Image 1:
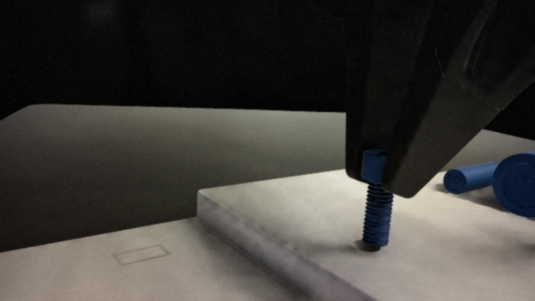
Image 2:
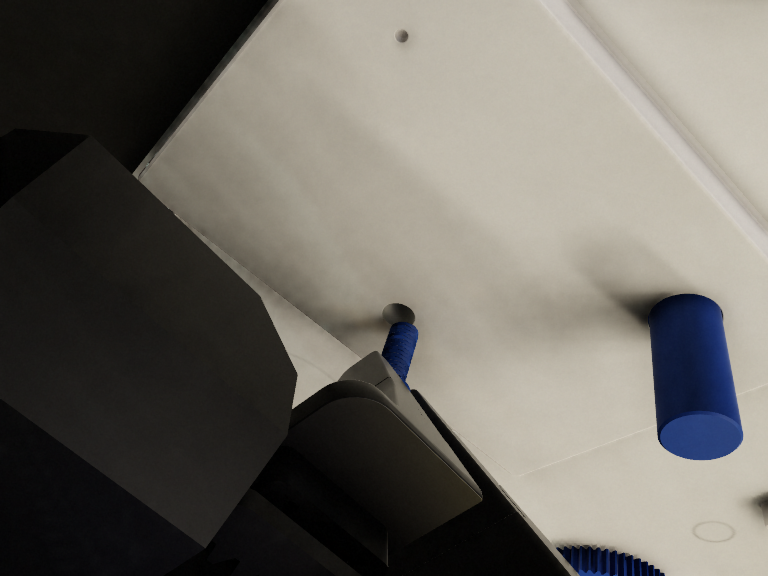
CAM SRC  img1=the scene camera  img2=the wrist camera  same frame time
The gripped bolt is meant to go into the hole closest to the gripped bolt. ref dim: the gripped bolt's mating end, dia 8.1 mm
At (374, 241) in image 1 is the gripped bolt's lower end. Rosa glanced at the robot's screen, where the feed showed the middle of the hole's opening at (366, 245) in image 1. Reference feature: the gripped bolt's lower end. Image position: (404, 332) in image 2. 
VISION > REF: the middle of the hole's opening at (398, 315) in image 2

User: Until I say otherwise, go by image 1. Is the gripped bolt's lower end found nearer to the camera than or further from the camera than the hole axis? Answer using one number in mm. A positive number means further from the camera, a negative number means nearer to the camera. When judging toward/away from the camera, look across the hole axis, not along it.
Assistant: -3
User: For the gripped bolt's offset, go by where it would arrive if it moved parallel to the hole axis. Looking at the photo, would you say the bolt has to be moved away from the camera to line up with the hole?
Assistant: Yes
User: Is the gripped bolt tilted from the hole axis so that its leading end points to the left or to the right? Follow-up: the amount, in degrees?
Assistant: right, 1°
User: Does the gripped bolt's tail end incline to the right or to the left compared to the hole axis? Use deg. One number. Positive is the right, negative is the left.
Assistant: -1
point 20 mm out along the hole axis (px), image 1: (373, 186)
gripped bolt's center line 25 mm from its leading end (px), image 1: (383, 164)
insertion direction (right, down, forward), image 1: [-0.07, 0.98, 0.21]
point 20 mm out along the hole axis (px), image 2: (382, 369)
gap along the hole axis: 3 mm
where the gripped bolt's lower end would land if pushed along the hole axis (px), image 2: (406, 324)
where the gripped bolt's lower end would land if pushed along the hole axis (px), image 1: (373, 250)
